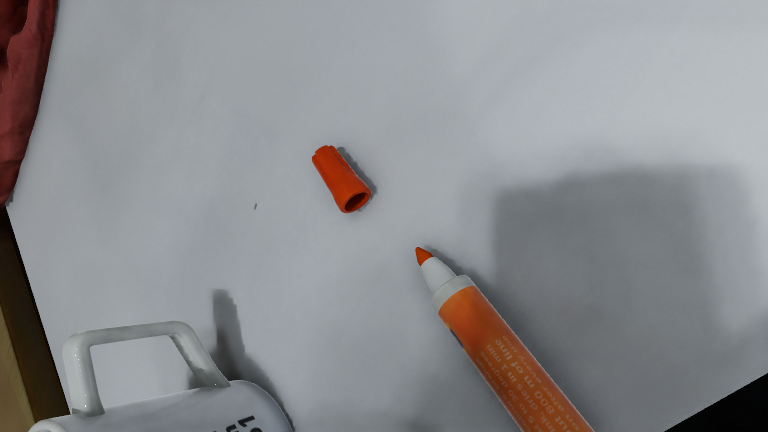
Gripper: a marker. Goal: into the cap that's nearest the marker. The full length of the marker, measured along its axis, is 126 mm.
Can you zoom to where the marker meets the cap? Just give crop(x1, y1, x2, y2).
crop(290, 130, 500, 340)
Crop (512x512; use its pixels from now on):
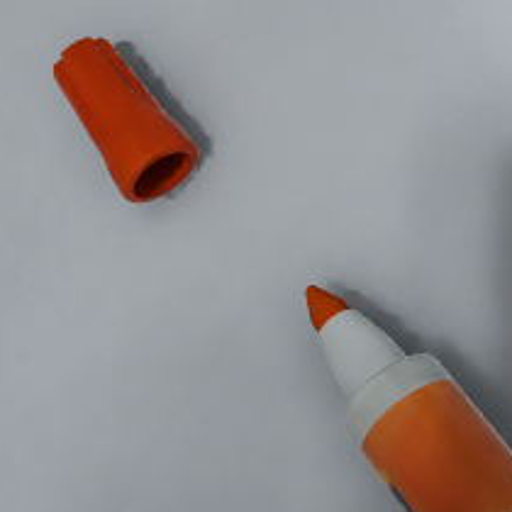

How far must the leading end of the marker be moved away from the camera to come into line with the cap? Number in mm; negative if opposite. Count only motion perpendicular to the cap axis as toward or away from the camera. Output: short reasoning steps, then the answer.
Leading end at (307, 286), cap at (162, 175)
Gap along the axis ≈ 31.1 mm
Pushed straight in, it lands at (200, 139)
Its miss has a component of 7.2 px towards the camera
Scale that way ≈ 2.72 px/mm
Offset = 7.2 / 2.72 = 2.6 mm
=> 2.6

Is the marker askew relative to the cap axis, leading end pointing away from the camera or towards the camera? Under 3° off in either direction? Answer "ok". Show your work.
If it were straight, the marker would be seen about 72° from end-on
It's seen about 60° from end-on
Its back end leans 72 - 60 = 12° towards the camera, so its leading end points away from the camera
=> away

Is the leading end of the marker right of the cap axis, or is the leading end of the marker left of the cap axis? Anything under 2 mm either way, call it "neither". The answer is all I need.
right

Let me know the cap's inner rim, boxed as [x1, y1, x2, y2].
[133, 151, 190, 197]

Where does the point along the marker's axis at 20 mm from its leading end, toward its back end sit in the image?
(382, 383)

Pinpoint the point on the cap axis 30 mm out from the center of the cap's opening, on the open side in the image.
(262, 317)

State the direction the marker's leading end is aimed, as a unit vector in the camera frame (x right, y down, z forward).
[-0.49, -0.65, 0.58]
